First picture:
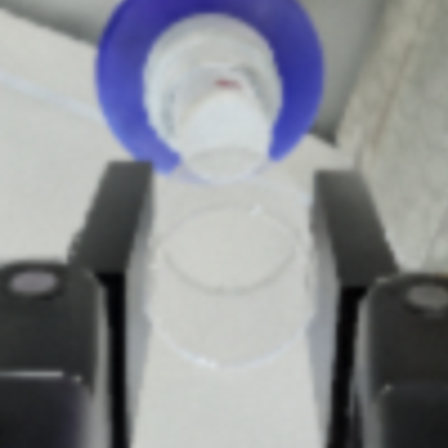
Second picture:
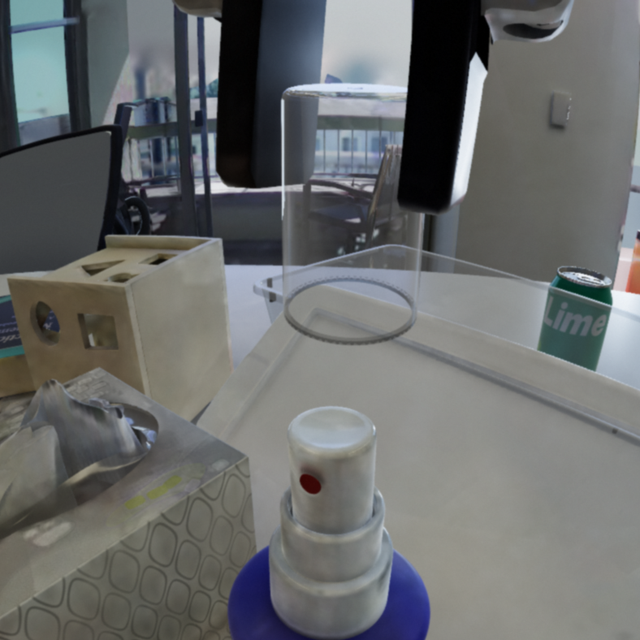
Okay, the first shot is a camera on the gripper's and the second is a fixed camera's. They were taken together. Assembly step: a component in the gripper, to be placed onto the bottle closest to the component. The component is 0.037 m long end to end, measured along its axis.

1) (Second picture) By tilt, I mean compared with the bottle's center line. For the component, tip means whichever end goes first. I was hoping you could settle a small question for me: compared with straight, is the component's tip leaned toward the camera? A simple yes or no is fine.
No
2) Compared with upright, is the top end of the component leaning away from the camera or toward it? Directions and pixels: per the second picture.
toward
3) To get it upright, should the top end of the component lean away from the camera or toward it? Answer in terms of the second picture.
away
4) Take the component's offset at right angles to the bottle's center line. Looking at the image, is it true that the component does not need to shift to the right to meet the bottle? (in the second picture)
Yes
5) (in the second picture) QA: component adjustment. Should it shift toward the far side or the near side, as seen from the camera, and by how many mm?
Near side, 7.3 mm
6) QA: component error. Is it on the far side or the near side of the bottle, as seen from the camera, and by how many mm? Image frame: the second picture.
Far side, 7.3 mm
